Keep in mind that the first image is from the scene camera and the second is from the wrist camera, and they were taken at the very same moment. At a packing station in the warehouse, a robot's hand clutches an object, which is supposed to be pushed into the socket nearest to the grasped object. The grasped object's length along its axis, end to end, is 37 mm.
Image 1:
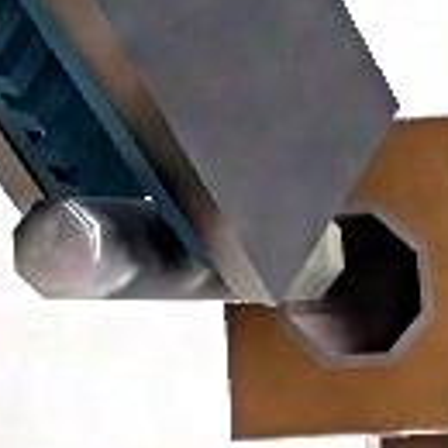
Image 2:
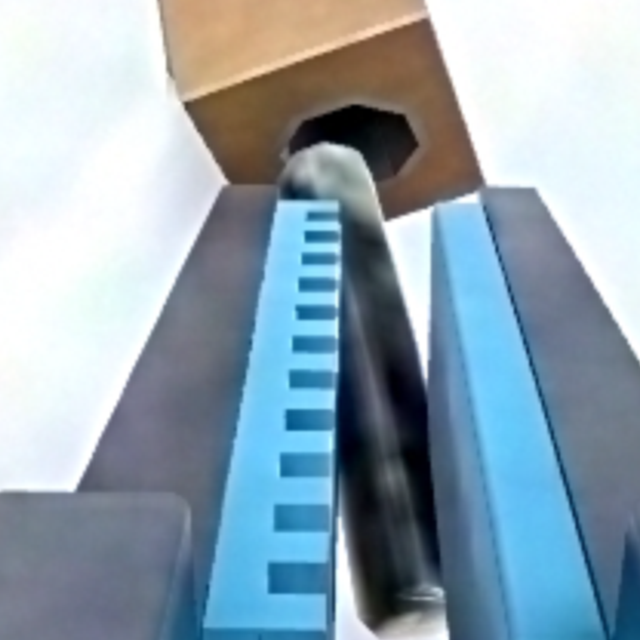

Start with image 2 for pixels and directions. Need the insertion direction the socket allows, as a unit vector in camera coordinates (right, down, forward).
[-0.17, -0.86, 0.48]
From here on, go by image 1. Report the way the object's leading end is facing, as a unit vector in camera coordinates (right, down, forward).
[0.40, -0.01, 0.91]
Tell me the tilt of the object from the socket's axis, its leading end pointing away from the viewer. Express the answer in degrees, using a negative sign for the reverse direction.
-1
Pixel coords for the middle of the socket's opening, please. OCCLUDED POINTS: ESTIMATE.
[352, 284]
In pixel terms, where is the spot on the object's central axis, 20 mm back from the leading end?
[174, 250]
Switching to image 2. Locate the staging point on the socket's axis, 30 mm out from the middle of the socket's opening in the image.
[436, 485]
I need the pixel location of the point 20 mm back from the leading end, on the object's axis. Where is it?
[369, 388]
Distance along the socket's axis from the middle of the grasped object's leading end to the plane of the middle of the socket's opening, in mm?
2.7 mm
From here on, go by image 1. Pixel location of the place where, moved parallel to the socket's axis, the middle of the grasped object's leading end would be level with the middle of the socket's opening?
[320, 252]
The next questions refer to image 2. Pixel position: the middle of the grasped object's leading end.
[321, 166]
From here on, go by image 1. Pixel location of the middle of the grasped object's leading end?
[304, 252]
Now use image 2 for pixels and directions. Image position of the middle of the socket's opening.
[350, 149]
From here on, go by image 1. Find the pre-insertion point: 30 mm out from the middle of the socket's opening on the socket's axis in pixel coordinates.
[163, 283]
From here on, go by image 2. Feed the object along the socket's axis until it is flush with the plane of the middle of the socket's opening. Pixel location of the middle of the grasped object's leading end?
[314, 140]
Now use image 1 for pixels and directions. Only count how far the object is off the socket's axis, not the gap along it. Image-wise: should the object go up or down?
Down
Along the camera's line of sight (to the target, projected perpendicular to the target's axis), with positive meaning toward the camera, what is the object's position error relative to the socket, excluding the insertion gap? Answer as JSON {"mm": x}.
{"mm": -2.4}
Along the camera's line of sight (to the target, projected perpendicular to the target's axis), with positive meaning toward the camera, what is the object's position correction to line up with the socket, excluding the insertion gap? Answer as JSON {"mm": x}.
{"mm": 2.4}
